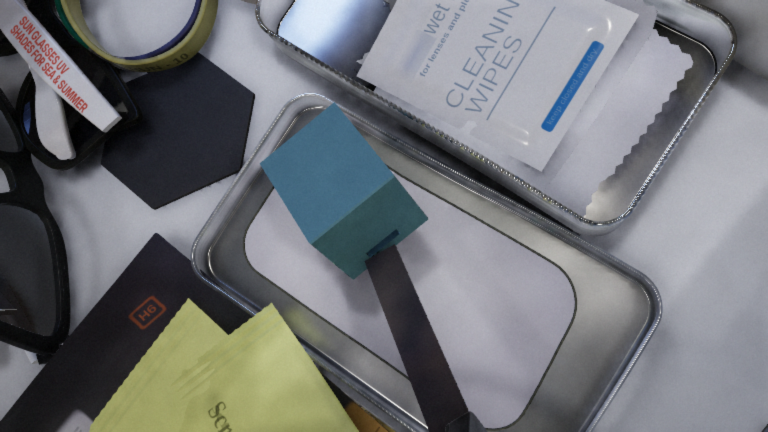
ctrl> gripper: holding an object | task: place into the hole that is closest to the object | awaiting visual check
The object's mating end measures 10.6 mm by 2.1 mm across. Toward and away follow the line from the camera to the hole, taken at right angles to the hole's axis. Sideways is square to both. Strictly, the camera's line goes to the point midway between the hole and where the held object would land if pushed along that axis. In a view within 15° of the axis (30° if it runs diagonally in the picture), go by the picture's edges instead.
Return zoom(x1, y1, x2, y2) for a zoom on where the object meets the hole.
zoom(310, 220, 470, 380)
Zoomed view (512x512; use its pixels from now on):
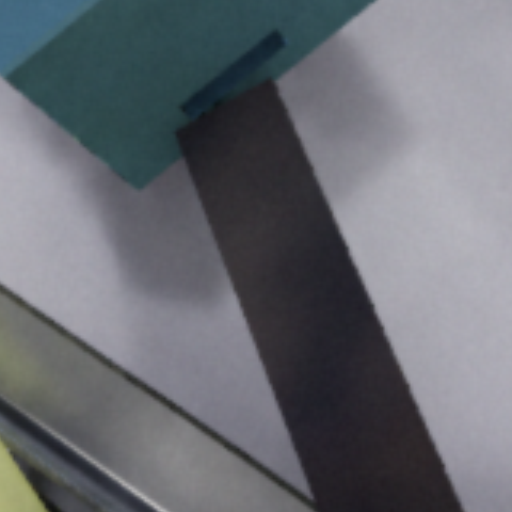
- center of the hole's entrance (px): [233, 75]
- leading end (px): [224, 107]
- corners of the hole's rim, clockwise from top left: [178, 107], [275, 28], [288, 43], [192, 120]
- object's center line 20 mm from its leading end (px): [297, 277]
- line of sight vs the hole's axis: 54°
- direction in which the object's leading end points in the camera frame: [-0.32, -0.71, 0.62]

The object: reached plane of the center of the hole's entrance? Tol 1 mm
yes
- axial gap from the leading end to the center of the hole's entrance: 0.4 mm
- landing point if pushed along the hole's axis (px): [223, 104]
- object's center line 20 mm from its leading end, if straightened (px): [332, 259]

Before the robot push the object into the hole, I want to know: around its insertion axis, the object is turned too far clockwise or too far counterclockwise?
Too far clockwise

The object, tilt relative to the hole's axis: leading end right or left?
right

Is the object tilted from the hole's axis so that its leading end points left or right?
right

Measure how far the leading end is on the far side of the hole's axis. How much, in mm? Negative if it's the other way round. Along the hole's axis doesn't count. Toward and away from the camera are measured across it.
2.9
